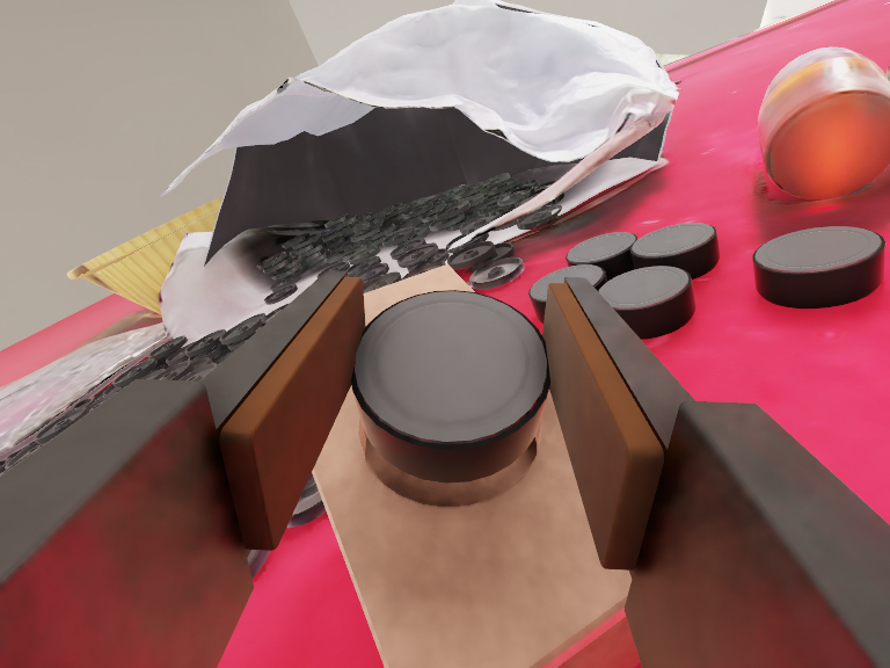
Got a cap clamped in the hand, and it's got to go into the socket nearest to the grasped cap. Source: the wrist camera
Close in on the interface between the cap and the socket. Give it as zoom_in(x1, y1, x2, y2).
zoom_in(290, 300, 610, 620)
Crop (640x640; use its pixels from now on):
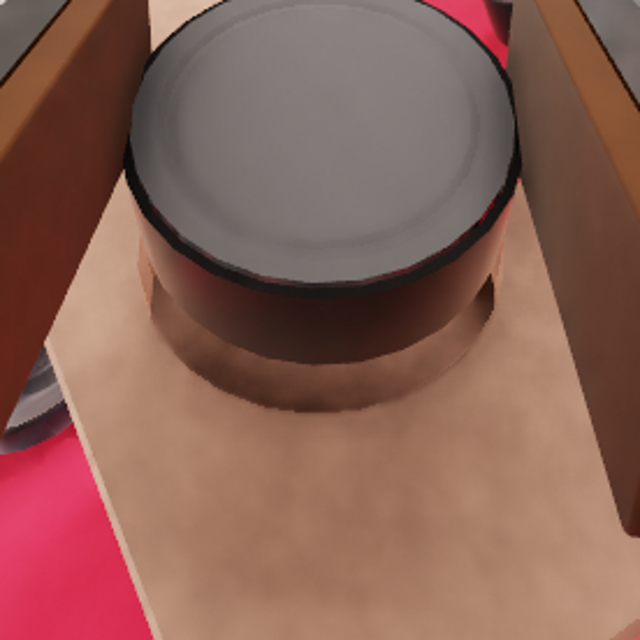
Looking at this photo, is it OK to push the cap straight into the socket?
No. Tilt the cap's rear end 4° farther from the camera, pivoting on its leading end. Then push it straight in.
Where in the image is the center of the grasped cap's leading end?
[322, 202]
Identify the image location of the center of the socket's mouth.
[319, 238]
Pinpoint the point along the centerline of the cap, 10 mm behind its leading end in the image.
[322, 139]
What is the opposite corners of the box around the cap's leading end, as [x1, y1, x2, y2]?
[146, 71, 499, 371]
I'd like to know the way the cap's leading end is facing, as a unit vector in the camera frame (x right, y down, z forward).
[0.01, 0.67, 0.74]
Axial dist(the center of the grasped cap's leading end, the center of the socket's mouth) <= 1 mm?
No
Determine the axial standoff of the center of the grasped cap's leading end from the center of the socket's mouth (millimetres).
6.4 mm
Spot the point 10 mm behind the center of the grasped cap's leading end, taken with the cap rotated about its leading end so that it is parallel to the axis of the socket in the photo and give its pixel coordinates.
[319, 133]
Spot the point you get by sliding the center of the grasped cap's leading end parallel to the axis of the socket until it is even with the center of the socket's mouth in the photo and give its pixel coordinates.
[324, 241]
